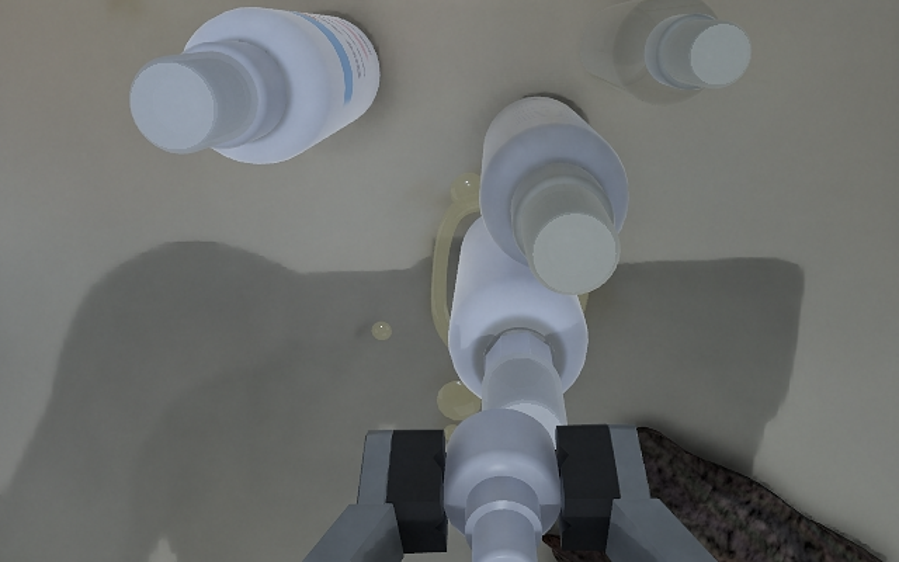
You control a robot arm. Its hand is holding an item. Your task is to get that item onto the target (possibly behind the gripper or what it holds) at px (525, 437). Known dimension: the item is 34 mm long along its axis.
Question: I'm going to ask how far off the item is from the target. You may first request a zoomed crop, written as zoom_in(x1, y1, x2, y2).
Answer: zoom_in(380, 322, 620, 562)
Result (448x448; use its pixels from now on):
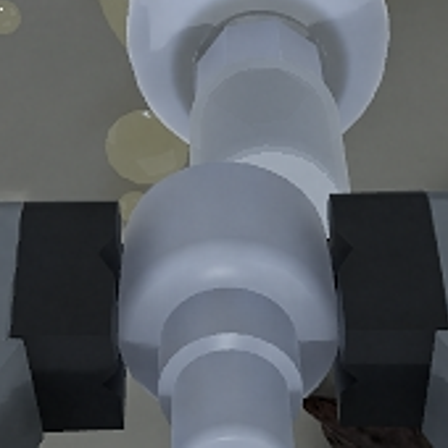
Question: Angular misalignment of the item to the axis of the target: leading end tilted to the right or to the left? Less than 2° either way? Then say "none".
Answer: none
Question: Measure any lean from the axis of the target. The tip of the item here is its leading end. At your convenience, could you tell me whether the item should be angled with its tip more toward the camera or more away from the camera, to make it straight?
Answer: Away
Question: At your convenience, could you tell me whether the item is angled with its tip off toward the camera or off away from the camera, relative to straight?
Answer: Toward
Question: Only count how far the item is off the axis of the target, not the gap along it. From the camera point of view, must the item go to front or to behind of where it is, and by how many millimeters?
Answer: To front, 2.9 mm
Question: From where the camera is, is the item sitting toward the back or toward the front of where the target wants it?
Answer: back
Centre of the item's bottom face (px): (224, 250)
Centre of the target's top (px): (271, 215)
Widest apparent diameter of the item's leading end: 204 px
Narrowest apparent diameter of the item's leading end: 172 px
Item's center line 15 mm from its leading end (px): (228, 338)
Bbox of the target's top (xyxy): [196, 148, 347, 280]
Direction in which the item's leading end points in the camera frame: [0.04, -0.36, 0.93]
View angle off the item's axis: 34°
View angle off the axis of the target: 30°
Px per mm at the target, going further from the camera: 8.2
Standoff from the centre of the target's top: 0.0019 m
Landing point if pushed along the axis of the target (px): (224, 240)
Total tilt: 3°
